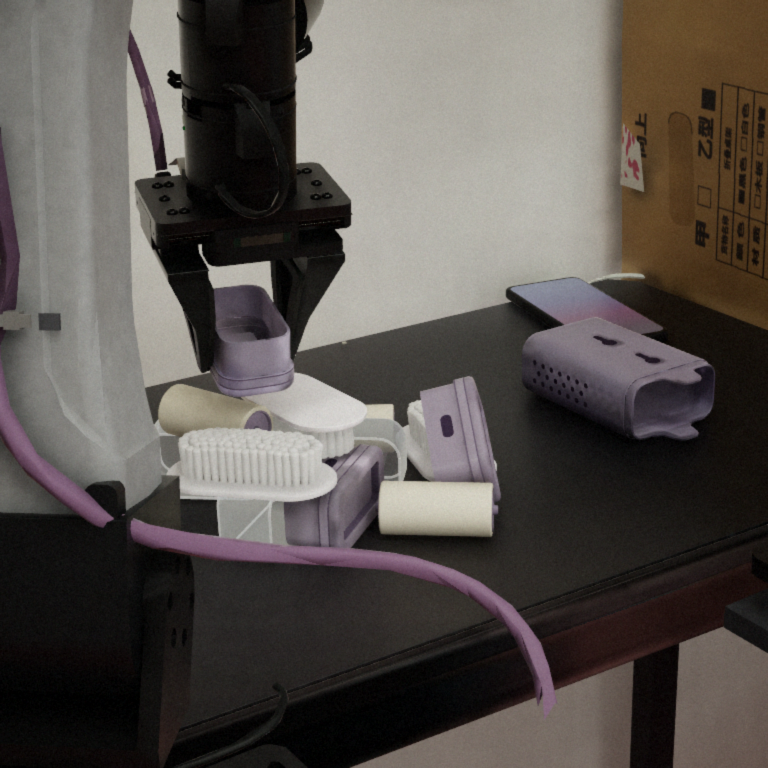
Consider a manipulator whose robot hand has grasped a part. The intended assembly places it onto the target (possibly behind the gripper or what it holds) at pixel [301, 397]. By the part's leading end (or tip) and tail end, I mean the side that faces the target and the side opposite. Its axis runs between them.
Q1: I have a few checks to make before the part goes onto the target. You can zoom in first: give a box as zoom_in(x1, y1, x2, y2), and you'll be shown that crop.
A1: zoom_in(0, 180, 440, 620)
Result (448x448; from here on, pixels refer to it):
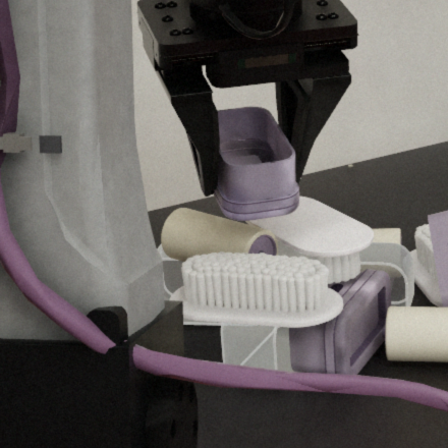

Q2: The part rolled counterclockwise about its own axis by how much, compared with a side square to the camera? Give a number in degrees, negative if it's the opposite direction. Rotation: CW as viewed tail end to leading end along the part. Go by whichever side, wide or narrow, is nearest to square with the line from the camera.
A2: 14

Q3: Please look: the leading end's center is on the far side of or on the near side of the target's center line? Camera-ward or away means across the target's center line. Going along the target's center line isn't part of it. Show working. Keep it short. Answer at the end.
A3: Leading end at (249, 188), target at (307, 221)
Gap along the axis ≈ 27.0 mm
Pushed straight on, it lands at (252, 233)
Its miss has a component of 8.7 px to the near side
Scale that way ≈ 0.69 px/mm
Offset = 8.7 / 0.69 = 12.6 mm
Answer: Near side

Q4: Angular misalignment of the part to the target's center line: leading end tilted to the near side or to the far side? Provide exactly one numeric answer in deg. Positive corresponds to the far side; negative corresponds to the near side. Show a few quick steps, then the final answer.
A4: If it were straight, the part would be seen about 69° from end-on
It's seen about 62° from end-on
Its tail end leans 69 - 62 = 7° to the near side, so its leading end points to the far side
Answer: 7

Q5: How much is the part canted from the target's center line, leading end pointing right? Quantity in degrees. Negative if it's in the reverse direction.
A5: -2

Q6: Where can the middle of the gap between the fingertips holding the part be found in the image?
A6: (250, 184)

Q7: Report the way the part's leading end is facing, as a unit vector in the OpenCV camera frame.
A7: [-0.02, 0.88, 0.48]

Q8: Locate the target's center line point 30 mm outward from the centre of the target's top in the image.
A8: (304, 171)
